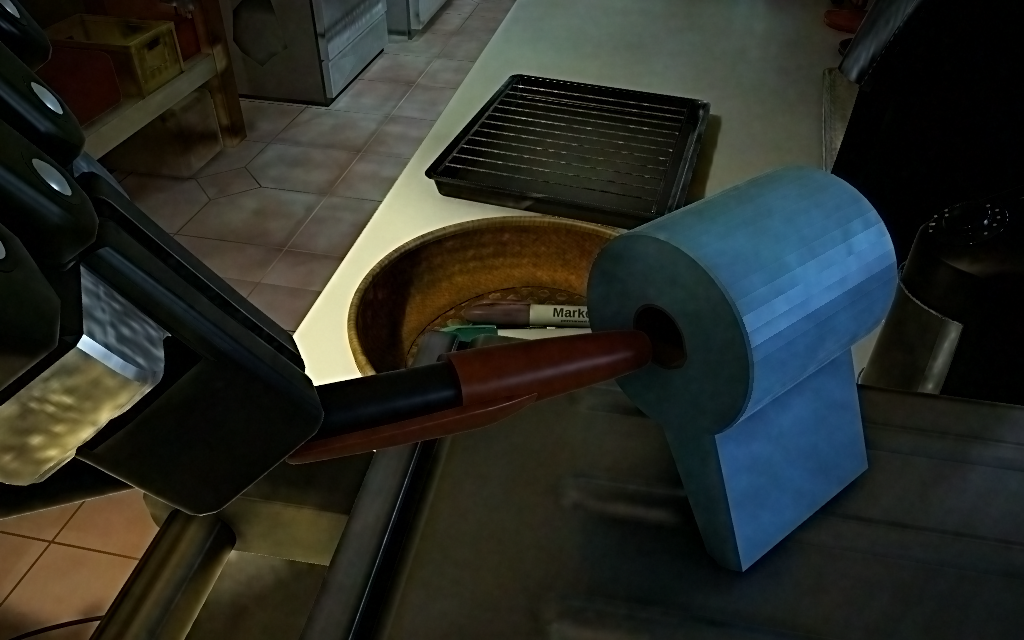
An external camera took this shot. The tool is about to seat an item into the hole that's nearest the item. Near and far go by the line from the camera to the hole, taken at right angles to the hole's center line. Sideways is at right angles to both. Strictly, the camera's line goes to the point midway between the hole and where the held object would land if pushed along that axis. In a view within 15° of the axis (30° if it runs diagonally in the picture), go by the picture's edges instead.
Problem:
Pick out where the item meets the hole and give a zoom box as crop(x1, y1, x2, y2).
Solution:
crop(410, 260, 700, 550)
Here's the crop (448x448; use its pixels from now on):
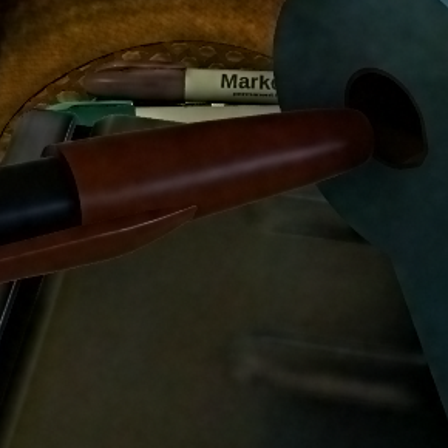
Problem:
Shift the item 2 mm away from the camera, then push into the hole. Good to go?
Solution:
Not yet. That move goes the wrong way. Swing the item's tail end 14° down in the image, pivoting on its leading end. Move the item 2 mm toward the camera. Then slide it straight in.
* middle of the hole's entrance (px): [385, 120]
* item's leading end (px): [358, 135]
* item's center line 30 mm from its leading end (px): [122, 185]
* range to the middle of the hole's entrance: 13.4 cm
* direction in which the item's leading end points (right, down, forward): [0.89, -0.15, 0.44]
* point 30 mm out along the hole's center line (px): [179, 232]
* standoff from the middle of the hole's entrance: 3 mm
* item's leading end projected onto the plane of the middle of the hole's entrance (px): [377, 125]
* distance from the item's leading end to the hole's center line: 2 mm
